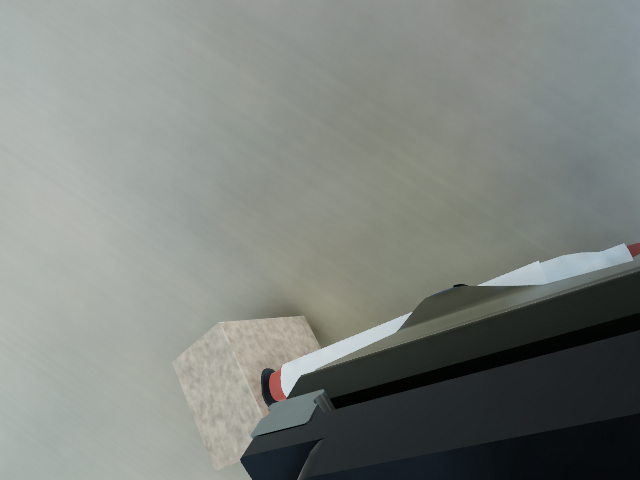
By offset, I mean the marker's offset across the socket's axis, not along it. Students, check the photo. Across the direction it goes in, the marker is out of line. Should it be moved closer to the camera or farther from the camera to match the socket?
Farther
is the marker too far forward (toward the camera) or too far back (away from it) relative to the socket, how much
too far forward, 6 mm
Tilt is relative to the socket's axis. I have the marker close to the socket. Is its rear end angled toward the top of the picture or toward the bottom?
Bottom
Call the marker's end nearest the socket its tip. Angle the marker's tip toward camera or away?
away
